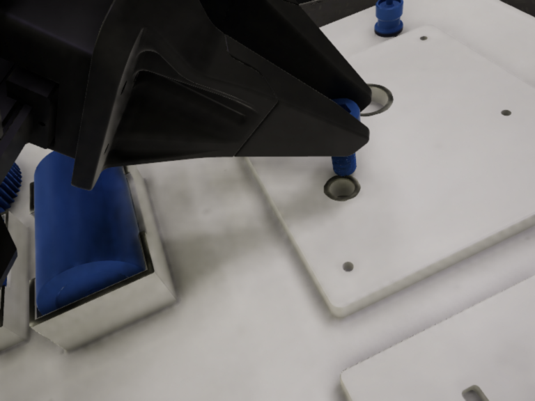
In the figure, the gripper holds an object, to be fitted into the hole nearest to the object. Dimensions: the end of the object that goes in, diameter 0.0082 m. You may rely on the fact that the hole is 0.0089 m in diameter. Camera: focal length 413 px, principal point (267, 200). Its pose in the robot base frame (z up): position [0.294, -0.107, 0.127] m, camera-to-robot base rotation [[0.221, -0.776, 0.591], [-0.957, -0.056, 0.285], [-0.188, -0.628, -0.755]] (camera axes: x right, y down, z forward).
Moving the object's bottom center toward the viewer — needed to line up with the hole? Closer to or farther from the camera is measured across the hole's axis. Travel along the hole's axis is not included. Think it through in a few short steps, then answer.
Bottom at (344, 167), hole at (341, 187)
Gap along the axis ≈ 2.3 mm
Pushed straight in, it lands at (345, 171)
Its miss has a component of 15.3 px away from the viewer
Scale that way ≈ 2.08 px/mm
Offset = 15.3 / 2.08 = 7.4 mm
Final answer: yes
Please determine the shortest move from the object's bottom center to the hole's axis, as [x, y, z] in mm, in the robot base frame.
[-7.5, 0.3, 0.0]
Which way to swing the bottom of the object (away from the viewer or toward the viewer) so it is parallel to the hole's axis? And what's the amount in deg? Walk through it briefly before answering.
If it were straight, the object would be seen about 44° from end-on
It's seen about 37° from end-on
Its top leans 44 - 37 = 7° toward the viewer, so its bottom points away from the viewer
Final answer: toward, 7°
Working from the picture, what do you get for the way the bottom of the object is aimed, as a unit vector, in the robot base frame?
[0.11, -0.01, -0.99]
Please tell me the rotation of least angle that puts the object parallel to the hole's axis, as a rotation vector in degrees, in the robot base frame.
[1, 7, 0]
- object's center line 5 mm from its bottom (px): (343, 158)
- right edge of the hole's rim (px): (355, 186)
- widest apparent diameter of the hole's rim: 26 px
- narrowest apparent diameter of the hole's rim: 19 px
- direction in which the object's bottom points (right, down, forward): [0.22, 0.54, 0.81]
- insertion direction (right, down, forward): [0.19, 0.63, 0.75]
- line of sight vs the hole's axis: 41°
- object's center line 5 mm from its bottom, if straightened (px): (344, 157)
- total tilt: 7°
